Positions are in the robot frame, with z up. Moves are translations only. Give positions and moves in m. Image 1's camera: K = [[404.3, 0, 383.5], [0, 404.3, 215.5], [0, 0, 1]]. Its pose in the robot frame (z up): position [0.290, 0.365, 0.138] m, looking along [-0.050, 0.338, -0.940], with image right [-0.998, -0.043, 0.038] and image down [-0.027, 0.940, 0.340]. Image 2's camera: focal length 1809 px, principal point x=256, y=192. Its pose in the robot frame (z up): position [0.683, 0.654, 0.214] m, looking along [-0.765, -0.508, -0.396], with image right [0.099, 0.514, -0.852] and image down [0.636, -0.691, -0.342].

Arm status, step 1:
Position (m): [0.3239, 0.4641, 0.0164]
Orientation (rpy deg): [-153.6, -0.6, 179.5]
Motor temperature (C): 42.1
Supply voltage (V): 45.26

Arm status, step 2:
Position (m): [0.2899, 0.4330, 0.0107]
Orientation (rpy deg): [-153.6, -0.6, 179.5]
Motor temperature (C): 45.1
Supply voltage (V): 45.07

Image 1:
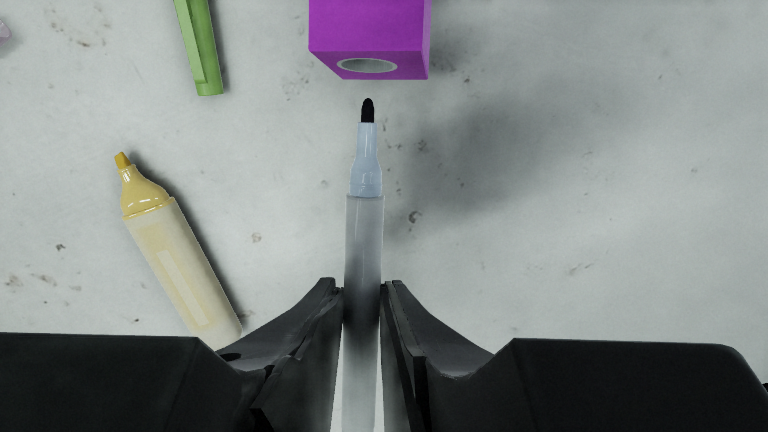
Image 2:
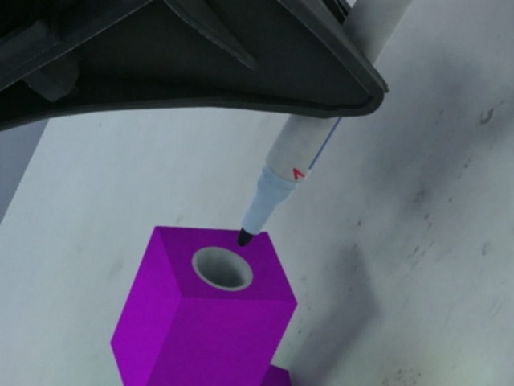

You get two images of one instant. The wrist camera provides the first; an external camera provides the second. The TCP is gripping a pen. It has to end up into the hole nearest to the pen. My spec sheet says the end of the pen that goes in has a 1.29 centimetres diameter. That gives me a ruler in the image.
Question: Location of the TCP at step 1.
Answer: [0.3239, 0.4641, 0.0164]
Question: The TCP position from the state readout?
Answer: [0.2899, 0.4330, 0.0107]
